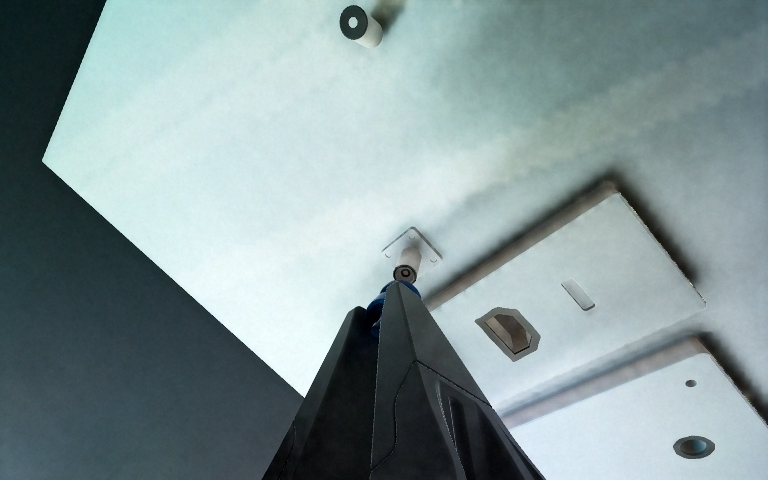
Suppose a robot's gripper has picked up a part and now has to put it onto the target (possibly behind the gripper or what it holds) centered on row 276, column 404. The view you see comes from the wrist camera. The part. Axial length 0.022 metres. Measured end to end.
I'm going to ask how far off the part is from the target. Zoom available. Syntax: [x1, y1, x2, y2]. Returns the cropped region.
[330, 250, 460, 380]
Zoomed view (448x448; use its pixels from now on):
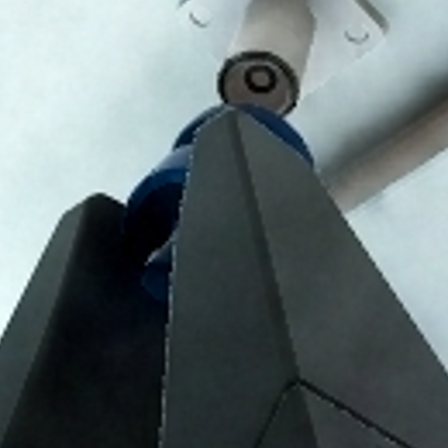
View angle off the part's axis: 31 degrees
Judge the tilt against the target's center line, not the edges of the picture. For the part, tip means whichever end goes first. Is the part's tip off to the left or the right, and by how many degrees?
The right, 11°
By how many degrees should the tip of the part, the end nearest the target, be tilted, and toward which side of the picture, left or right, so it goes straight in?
11° to the left
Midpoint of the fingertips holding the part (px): (182, 191)
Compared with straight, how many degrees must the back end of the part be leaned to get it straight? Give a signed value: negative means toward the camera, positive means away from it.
+5°
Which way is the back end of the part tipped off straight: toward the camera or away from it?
The back end is tipped toward the camera.
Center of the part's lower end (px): (246, 170)
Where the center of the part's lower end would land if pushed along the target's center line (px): (255, 138)
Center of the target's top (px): (257, 89)
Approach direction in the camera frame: [0.21, -0.39, 0.90]
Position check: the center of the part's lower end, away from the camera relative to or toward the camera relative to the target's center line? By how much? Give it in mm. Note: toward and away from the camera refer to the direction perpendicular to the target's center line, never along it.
Away, 5 mm
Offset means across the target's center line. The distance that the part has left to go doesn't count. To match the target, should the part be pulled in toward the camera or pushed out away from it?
Pulled in
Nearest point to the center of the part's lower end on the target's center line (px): (247, 120)
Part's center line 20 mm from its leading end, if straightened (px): (205, 303)
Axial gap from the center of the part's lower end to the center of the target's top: 6 mm
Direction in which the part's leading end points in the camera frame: [0.36, -0.25, 0.90]
